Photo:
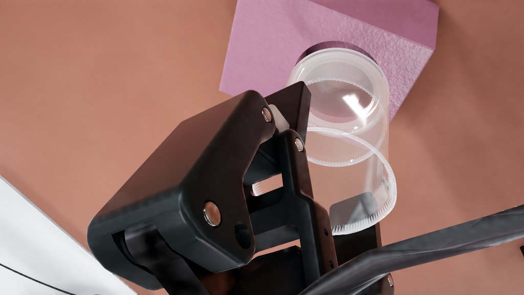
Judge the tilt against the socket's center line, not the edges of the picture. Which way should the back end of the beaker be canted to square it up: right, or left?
It should be canted left.

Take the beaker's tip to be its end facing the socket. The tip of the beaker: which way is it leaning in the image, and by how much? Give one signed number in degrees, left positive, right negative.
5°

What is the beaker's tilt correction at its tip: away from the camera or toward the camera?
The tip needs 5° toward the camera.

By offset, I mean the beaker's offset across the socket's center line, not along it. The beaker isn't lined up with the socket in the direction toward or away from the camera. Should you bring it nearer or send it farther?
Farther

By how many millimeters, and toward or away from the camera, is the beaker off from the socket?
16 mm toward the camera.

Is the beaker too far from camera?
No

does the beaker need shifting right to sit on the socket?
no
